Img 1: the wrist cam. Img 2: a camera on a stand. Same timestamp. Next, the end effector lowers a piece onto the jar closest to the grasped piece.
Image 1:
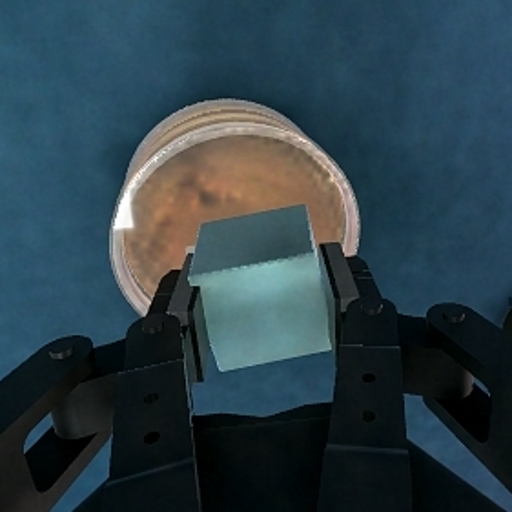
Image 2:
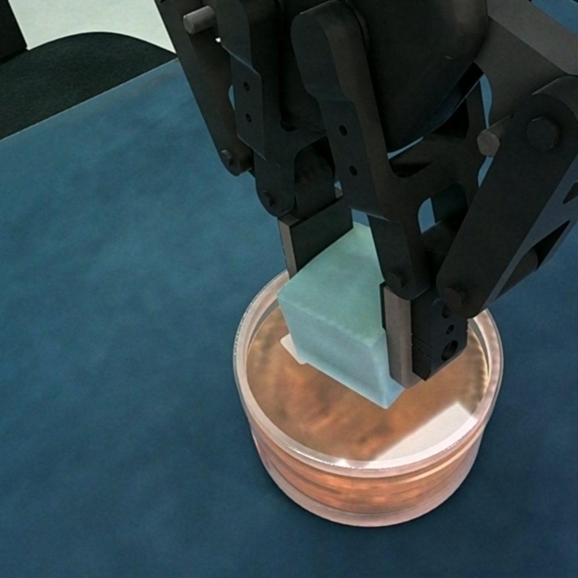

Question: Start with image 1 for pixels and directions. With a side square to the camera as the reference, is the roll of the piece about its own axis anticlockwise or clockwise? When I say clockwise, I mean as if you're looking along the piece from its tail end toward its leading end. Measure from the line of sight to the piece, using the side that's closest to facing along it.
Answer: Anticlockwise
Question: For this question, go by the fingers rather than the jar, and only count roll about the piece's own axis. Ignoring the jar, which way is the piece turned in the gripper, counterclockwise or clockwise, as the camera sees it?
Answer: It's turned counterclockwise in the gripper.
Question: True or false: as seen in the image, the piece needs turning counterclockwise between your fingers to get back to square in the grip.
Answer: False
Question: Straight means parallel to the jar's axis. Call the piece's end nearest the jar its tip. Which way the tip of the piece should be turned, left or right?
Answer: It should be turned to the left.
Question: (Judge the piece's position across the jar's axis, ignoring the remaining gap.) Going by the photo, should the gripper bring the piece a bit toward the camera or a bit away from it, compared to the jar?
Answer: A bit toward the camera, 2.0 mm.
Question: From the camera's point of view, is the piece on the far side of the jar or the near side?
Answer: The far side
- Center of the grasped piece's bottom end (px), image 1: (264, 257)
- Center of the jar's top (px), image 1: (243, 247)
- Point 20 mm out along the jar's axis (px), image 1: (251, 276)
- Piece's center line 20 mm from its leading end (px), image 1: (264, 293)
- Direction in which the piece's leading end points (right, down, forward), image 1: [-0.10, -0.45, 0.89]
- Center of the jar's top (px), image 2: (365, 344)
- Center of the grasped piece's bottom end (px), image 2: (376, 343)
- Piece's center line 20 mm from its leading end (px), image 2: (366, 301)
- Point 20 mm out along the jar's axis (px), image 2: (365, 308)
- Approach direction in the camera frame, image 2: [0.09, 0.62, 0.78]
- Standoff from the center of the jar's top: 7.9 mm
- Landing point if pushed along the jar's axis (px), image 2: (375, 357)
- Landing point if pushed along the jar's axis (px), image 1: (260, 247)
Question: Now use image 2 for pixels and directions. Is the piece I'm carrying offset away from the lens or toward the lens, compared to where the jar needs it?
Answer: It's offset toward the lens.
